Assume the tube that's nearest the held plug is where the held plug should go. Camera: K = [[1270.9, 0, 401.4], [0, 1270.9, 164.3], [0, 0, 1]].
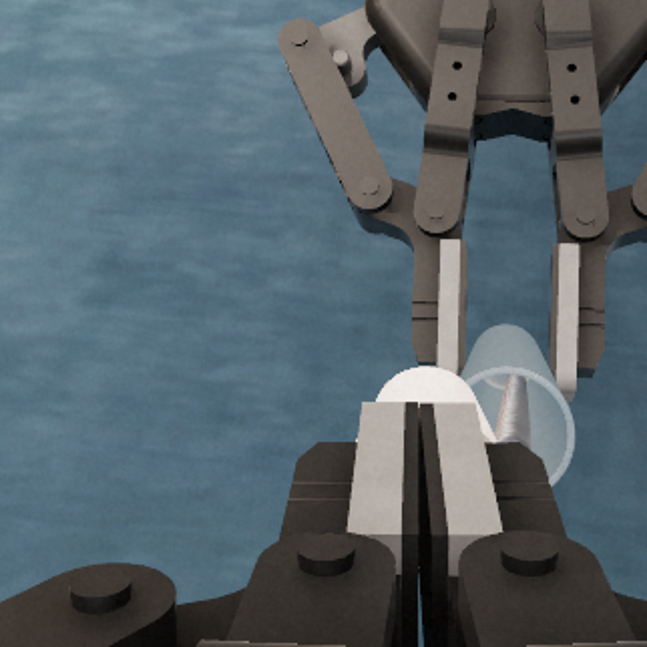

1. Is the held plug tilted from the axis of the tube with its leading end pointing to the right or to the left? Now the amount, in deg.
Hard to tell from this view: somewhere between 11° left and 28° right. A closer look or another angle would help.
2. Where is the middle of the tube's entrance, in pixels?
(507, 434)
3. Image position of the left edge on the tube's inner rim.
(448, 434)
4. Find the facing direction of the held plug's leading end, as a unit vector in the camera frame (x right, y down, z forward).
[0.02, -0.16, 0.99]
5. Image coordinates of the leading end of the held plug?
(426, 416)
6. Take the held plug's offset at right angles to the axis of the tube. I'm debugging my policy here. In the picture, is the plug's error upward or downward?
Upward
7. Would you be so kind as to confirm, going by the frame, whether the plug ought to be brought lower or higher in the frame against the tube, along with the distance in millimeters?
Lower, 4.8 mm
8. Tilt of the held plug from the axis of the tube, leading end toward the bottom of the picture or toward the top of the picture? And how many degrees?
Can't tell exactly from this view: probably between 22° up and 16° down. I'd look again from closer, or from another side.
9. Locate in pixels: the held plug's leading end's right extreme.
(480, 415)
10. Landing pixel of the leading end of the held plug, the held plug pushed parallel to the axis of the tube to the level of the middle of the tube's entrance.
(433, 403)
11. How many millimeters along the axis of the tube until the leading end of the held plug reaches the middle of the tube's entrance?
Hard to tell from nearly end-on: probably 3 to 25 mm. A look from the side would help.
